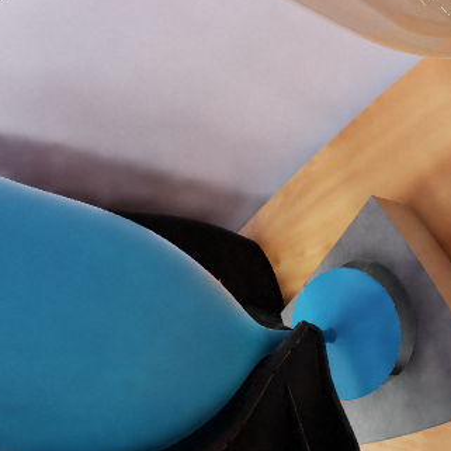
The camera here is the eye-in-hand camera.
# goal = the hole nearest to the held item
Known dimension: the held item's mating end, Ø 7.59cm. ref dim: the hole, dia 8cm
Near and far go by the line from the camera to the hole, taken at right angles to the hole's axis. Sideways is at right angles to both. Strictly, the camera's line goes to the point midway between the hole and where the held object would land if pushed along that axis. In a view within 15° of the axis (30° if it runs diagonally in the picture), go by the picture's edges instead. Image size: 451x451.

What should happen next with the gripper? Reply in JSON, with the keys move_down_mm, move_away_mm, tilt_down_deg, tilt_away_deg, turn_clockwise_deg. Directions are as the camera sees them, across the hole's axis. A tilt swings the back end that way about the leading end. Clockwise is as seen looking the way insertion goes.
{"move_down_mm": -3.3, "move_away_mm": 1.0, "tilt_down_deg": 3, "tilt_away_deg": 13, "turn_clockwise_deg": 0}
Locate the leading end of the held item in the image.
(338, 334)
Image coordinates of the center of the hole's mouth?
(360, 324)
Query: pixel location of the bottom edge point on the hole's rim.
(371, 386)
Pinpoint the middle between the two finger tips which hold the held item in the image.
(286, 323)
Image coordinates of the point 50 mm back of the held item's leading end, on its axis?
(267, 341)
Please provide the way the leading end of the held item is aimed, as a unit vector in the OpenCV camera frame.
[0.73, 0.19, 0.66]
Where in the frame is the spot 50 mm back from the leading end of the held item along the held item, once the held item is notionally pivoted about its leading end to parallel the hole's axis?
(255, 348)
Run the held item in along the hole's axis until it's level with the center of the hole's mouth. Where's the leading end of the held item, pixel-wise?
(362, 329)
